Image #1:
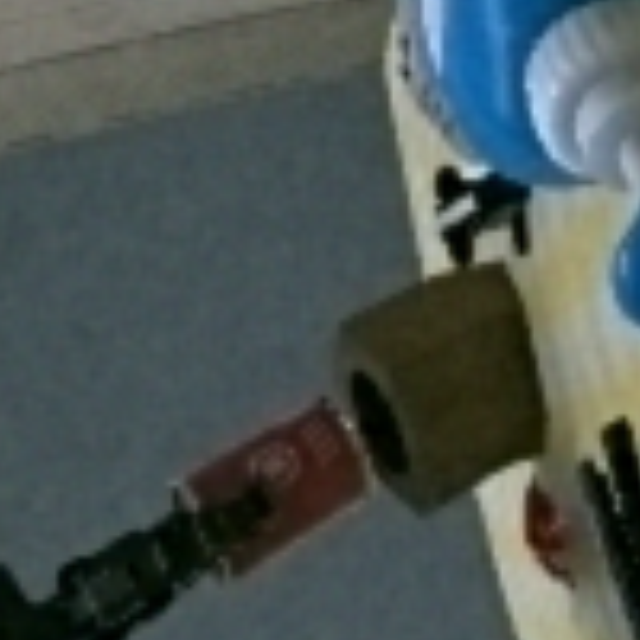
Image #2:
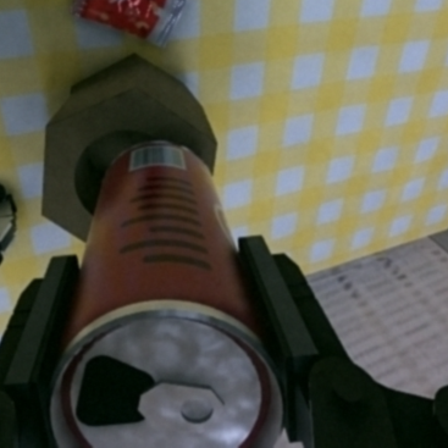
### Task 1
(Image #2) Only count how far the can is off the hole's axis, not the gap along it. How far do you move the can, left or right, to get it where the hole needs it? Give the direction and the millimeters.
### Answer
15 mm left
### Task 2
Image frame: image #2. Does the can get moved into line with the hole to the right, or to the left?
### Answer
left
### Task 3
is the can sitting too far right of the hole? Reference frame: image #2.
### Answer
yes
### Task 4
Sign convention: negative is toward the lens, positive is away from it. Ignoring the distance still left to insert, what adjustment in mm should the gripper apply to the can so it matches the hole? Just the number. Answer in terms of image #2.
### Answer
4
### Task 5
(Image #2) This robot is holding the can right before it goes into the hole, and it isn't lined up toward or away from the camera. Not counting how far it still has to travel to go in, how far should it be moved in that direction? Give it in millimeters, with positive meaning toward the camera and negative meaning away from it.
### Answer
-4 mm
